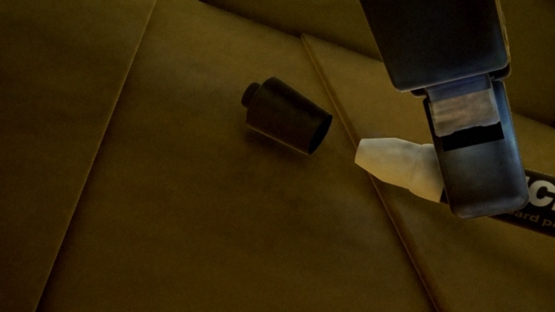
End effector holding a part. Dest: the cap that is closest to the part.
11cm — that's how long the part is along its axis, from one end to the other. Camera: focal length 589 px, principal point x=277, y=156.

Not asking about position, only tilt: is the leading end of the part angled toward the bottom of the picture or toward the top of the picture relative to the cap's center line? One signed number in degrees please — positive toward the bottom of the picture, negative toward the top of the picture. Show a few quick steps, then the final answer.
Leading end at x=358, y=150
50 mm back along its center line: x=518, y=196
If it were straight, that would be at x=502, y=233
The difference has a component of 39.8 px toward the top of the picture
At about 3.35 px/mm, that's 39.8 / 3.35 = 11.9 mm
Its back end leans asin(11.9 / 50) = 14° that way, so its leading end points toward the bottom of the picture
So: +14
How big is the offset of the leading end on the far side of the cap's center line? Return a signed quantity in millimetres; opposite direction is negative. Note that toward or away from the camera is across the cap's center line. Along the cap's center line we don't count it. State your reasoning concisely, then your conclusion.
Leading end at x=358, y=150, cap at x=319, y=134
Gap along the axis ≈ 12.7 mm
Pushed straight in, it lands at x=325, y=131
Its miss has a component of 3.9 px to the far side
Scale that way ≈ 0.7 px/mm
Offset = 3.9 / 0.7 = 5.6 mm
So: +5.6
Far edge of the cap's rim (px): x=323, y=136
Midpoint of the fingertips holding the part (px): x=490, y=196
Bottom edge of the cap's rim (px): x=307, y=154
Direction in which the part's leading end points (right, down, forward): [-0.92, -0.28, 0.28]
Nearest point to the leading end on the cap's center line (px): x=353, y=154
